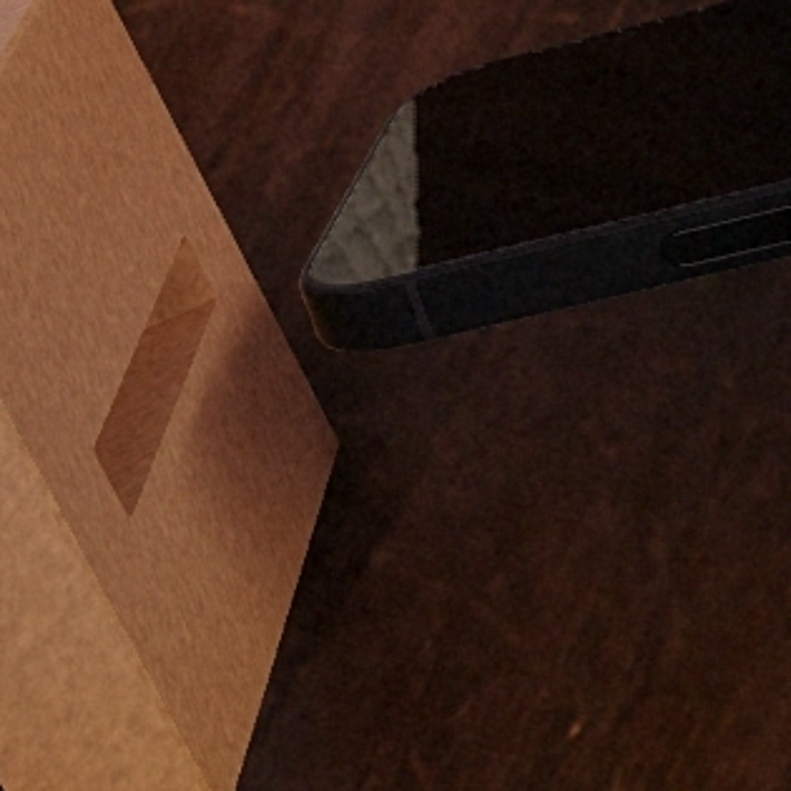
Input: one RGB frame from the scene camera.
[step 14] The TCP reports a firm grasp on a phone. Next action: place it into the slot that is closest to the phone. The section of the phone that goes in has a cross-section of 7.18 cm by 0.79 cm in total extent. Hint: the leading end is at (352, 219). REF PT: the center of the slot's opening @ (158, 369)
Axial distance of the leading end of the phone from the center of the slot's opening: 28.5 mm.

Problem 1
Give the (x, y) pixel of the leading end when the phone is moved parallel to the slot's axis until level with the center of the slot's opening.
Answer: (135, 314)

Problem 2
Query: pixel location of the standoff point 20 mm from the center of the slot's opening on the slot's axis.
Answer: (311, 303)

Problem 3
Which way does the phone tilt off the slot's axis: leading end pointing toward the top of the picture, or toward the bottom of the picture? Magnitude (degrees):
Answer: 9 degrees up

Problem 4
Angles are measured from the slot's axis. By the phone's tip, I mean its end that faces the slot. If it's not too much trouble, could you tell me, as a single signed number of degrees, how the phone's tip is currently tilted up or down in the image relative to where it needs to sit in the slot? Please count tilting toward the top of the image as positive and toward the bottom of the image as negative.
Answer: +9°

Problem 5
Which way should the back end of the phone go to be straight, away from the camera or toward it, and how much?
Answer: Away from the camera, 5 degrees.

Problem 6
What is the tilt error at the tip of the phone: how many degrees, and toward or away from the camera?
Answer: 5° away from the camera

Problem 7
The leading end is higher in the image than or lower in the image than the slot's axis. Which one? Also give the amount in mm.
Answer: 6.9 mm higher

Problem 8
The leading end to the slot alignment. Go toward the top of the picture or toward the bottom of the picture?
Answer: down

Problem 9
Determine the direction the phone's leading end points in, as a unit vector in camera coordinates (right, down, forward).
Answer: [-0.91, 0.21, 0.36]

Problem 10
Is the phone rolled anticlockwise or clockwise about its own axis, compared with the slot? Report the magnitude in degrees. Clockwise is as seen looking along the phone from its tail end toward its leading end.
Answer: 1 degree anticlockwise

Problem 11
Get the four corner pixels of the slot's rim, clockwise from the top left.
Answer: (184, 233), (217, 297), (130, 520), (92, 449)

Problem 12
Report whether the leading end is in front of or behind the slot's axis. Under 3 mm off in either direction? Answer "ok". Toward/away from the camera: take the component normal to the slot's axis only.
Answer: ok

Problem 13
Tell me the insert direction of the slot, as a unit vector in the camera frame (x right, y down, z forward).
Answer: [-0.88, 0.37, 0.29]

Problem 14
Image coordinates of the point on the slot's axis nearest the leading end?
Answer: (377, 274)
